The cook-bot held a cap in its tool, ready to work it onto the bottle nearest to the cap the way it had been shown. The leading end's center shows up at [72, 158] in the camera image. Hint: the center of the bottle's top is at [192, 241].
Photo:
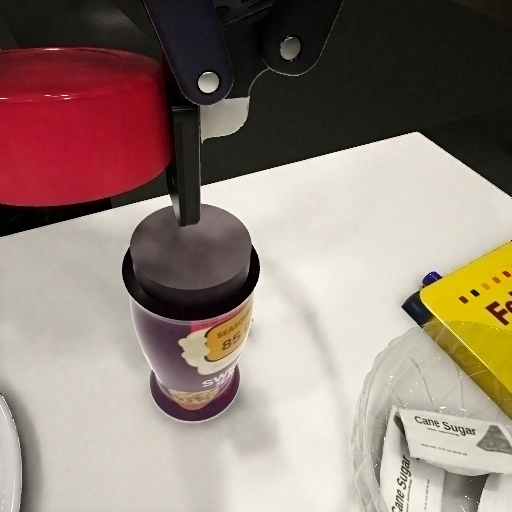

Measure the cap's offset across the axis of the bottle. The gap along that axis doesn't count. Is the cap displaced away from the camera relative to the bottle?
No

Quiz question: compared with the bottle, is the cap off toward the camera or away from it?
Toward it

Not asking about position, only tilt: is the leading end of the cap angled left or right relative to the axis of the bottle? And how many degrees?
0°

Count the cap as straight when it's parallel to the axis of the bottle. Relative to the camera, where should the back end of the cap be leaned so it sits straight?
Toward the camera

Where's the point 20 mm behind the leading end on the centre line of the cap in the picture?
[51, 73]

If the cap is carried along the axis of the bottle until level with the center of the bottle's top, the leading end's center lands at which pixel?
[101, 260]

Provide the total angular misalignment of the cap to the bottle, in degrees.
11°
